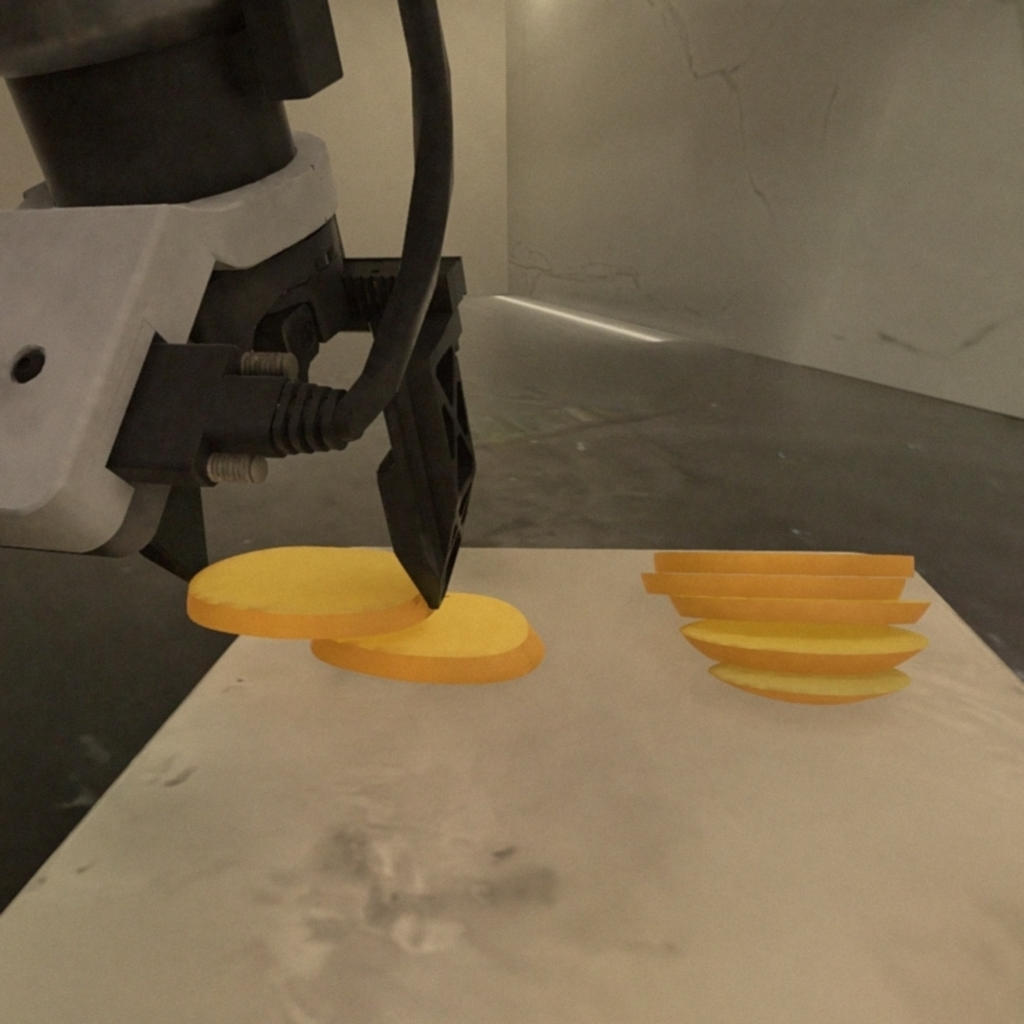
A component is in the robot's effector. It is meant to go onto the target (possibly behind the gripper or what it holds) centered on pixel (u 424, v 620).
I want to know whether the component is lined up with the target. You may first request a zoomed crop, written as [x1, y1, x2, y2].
[0, 300, 610, 910]
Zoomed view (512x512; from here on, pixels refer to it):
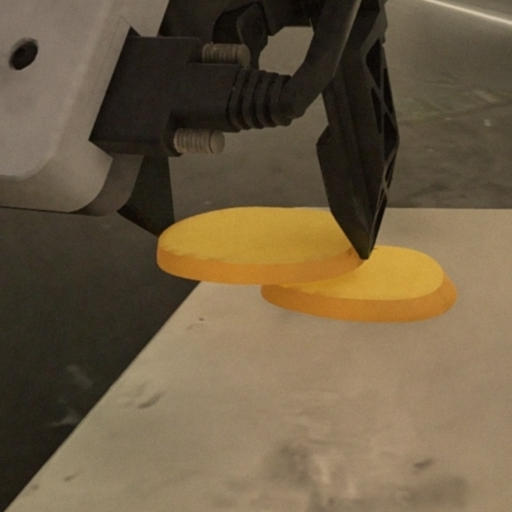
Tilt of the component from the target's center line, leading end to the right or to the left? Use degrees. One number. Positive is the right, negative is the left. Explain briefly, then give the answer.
Leading end at (264, 250)
10 mm back along its center line: (261, 222)
If it were straight, that would be at (262, 222)
The difference has a component of 0.7 px to the left
At about 3.1 px/mm, that's 0.7 / 3.1 = 0.2 mm
Its back end leans asin(0.2 / 10) = 1° that way, so its leading end points to the right
Answer: 1
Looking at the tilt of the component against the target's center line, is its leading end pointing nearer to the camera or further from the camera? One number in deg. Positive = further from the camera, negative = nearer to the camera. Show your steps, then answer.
Leading end at (264, 250)
10 mm back along its center line: (261, 222)
If it were straight, that would be at (262, 222)
The difference has a component of 0.2 px nearer to the camera
At about 1.03 px/mm, that's 0.2 / 1.03 = 0.2 mm
Its back end leans asin(0.2 / 10) = 1° that way, so its leading end points further from the camera
Answer: 1
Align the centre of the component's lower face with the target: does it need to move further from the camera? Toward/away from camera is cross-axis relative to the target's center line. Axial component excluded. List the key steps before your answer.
Leading end at (264, 250), target at (355, 268)
Gap along the axis ≈ 5.2 mm
Pushed straight on, it lands at (265, 264)
Its miss has a component of 11.3 px further from the camera
Scale that way ≈ 1.18 px/mm
Offset = 11.3 / 1.18 = 9.6 mm
Answer: no
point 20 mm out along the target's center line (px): (353, 211)
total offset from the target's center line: 30.9 mm
